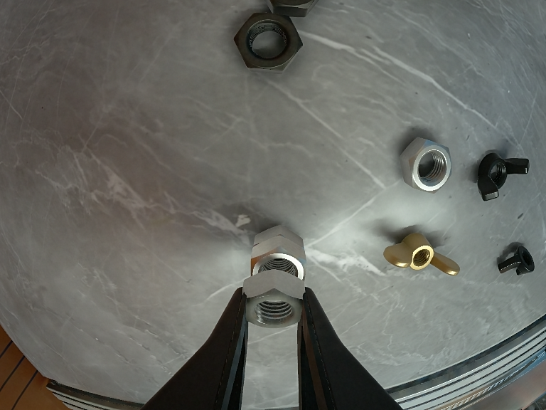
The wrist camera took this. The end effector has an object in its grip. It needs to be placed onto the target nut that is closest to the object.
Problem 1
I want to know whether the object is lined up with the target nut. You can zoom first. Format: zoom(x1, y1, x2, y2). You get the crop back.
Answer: zoom(200, 240, 320, 360)
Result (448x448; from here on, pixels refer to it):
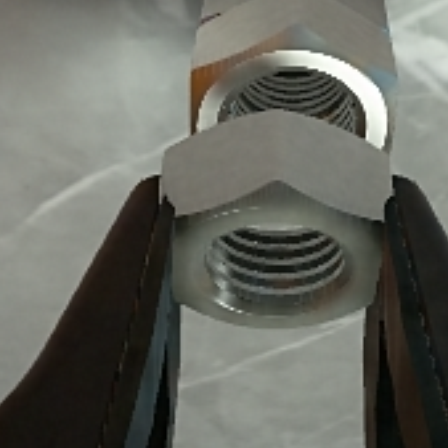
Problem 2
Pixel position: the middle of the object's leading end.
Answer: [275, 184]
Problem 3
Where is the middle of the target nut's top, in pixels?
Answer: [291, 131]
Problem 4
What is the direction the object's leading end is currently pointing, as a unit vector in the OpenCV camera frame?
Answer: [0.01, -0.53, 0.85]
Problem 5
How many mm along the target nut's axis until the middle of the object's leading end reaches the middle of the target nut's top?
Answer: 6.6 mm
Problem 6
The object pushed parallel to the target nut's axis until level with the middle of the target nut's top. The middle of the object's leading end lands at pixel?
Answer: [276, 148]
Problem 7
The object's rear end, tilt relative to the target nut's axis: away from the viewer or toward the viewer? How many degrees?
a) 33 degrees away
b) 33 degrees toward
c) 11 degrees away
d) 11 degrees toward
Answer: c
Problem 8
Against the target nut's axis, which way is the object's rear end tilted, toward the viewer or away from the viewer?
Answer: away
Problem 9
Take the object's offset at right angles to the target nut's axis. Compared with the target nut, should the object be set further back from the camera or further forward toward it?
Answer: Further forward
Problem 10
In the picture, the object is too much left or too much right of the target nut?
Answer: Too much left
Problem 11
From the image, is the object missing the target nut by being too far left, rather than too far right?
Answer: Yes
